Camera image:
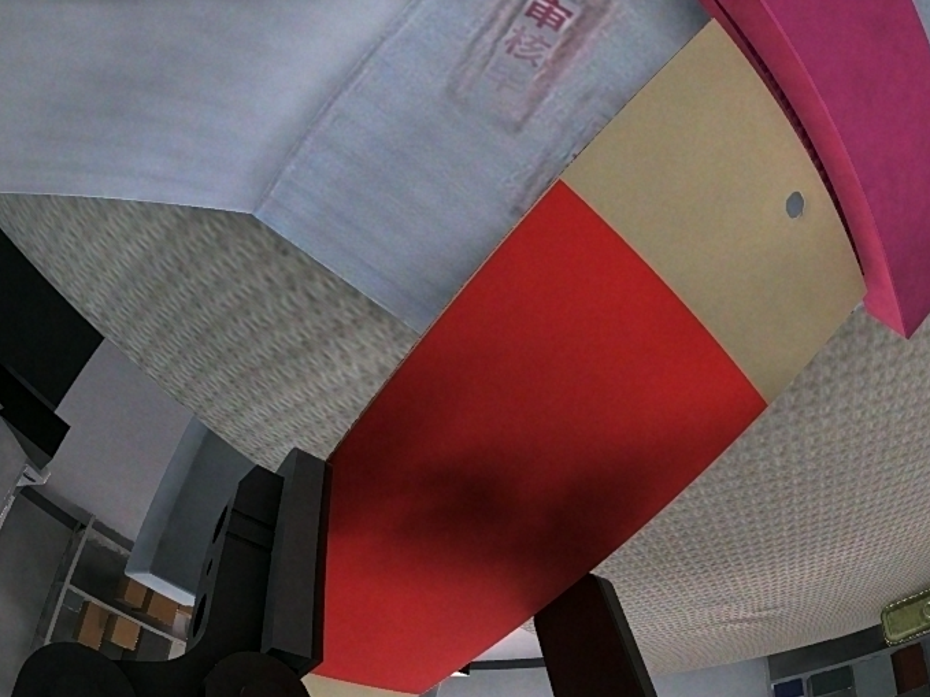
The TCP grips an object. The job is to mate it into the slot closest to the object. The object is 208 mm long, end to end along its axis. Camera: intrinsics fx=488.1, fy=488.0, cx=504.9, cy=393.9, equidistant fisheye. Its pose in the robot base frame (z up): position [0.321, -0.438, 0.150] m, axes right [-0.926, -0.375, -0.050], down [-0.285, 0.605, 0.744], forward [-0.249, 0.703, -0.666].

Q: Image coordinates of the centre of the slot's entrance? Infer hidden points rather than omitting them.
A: (814, 155)

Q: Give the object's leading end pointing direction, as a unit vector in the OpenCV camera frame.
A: [0.65, -0.71, -0.28]

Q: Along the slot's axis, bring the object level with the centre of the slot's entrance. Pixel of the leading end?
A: (826, 167)

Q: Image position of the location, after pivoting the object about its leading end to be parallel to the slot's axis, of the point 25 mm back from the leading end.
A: (734, 268)

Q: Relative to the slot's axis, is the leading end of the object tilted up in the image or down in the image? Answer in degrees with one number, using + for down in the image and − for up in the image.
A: -1

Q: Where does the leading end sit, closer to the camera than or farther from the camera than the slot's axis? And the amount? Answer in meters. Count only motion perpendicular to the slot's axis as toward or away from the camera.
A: 0.000 m

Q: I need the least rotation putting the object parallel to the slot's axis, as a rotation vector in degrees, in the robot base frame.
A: [-1, 1, -1]

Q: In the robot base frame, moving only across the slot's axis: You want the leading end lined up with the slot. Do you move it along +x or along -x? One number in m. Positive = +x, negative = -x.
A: 0.003

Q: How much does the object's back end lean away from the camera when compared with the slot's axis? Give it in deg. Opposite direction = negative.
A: 0

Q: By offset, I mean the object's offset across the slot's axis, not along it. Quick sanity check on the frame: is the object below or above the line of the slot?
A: Below

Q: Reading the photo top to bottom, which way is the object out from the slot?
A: Toward the bottom
